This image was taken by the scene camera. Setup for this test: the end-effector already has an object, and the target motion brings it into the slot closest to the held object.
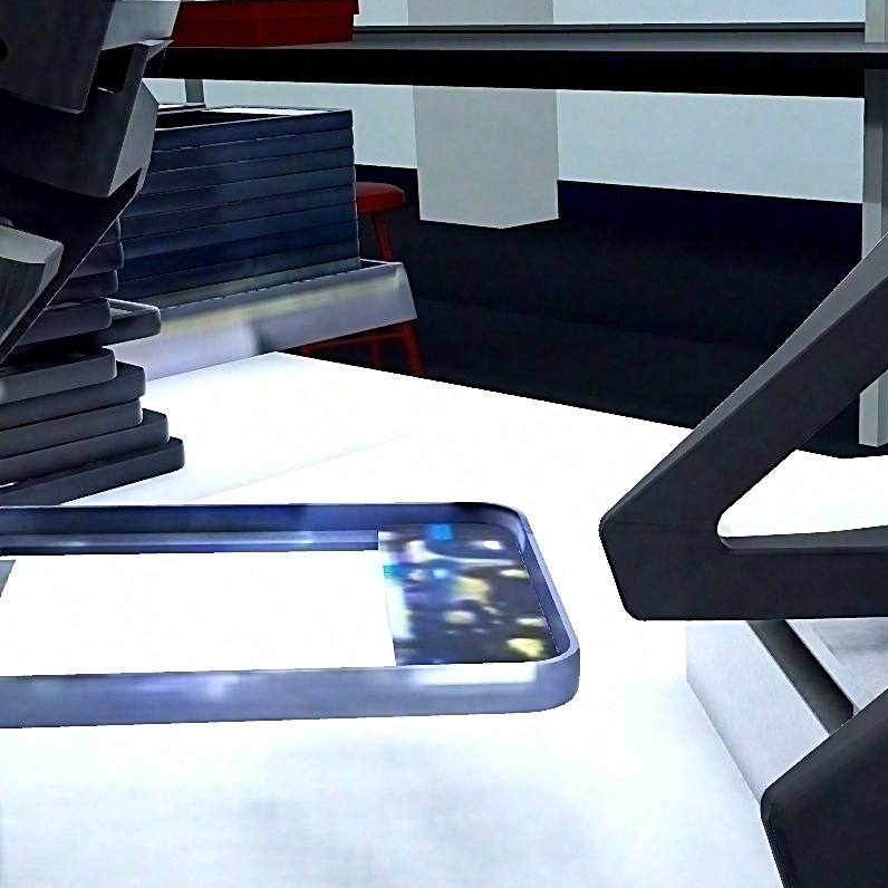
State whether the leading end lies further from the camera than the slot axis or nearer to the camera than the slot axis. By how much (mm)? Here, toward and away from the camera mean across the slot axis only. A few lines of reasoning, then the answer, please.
Leading end at (550, 591), slot at (770, 627)
Gap along the axis ≈ 32.3 mm
Pushed straight in, it lands at (750, 573)
Its miss has a component of 13.8 px further from the camera
Scale that way ≈ 1.63 px/mm
Offset = 13.8 / 1.63 = 8.5 mm
So: 8.5 mm further

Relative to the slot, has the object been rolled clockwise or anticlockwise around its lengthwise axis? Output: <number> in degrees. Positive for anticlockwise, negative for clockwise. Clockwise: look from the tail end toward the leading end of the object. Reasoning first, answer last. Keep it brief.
Across its leading end, its midline runs from (550, 612) to (551, 571)
Matched to the slot, that would run from (550, 612) to (551, 571)
So it's rolled about 0°
So: 0

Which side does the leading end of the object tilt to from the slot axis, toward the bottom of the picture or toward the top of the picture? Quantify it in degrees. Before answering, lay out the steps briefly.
Leading end at (550, 591)
50 mm back along its center line: (225, 599)
If it were straight, that would be at (226, 621)
The difference has a component of 22.2 px toward the top of the picture
At about 6.58 px/mm, that's 22.2 / 6.58 = 3.4 mm
Its tail end leans asin(3.4 / 50) = 4° that way, so its leading end points toward the bottom of the picture
So: 4° down

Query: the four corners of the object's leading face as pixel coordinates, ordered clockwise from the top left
(524, 507), (586, 653), (584, 699), (523, 544)

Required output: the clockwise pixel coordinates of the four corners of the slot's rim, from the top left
(707, 522), (854, 705), (853, 765), (707, 569)

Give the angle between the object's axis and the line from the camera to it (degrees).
82

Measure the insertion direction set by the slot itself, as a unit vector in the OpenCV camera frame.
[0.99, -0.08, 0.15]

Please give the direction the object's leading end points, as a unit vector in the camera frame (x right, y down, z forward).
[0.99, -0.01, 0.15]

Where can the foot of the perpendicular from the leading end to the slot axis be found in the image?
(563, 647)
